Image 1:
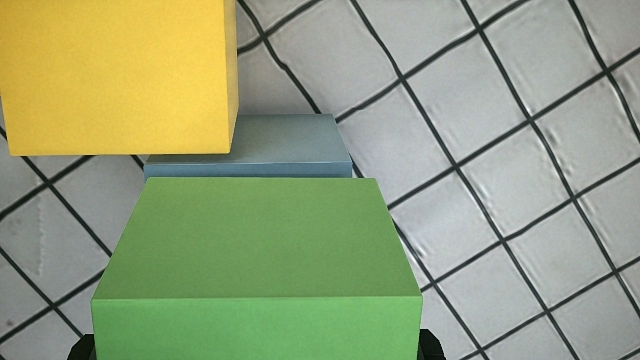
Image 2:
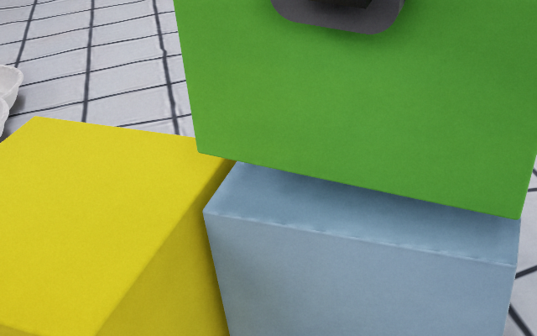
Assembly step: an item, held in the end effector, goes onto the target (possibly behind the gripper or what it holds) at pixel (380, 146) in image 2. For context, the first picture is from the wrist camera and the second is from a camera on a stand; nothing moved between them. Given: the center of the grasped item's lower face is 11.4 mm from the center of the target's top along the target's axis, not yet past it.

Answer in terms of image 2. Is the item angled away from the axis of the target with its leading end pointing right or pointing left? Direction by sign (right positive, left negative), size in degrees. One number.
-3

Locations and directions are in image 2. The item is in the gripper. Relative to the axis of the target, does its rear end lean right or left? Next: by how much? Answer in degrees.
3° right

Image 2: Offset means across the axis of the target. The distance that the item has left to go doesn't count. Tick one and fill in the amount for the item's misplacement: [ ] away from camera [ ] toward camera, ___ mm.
Away from camera, 4 mm

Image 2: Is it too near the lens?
No

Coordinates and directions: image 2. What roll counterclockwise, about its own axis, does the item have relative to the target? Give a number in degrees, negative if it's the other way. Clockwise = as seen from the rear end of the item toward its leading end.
-1

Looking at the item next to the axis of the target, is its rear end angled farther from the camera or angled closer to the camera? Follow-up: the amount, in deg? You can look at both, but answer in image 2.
1° closer
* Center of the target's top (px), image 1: [252, 258]
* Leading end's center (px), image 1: [263, 273]
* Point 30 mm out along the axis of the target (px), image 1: [250, 301]
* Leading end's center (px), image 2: [384, 101]
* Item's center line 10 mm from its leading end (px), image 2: [387, 65]
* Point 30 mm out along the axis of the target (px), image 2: [381, 38]
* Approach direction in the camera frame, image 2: [0.10, 0.81, 0.58]
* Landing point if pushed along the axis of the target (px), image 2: [384, 138]
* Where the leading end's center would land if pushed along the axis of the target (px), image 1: [263, 258]
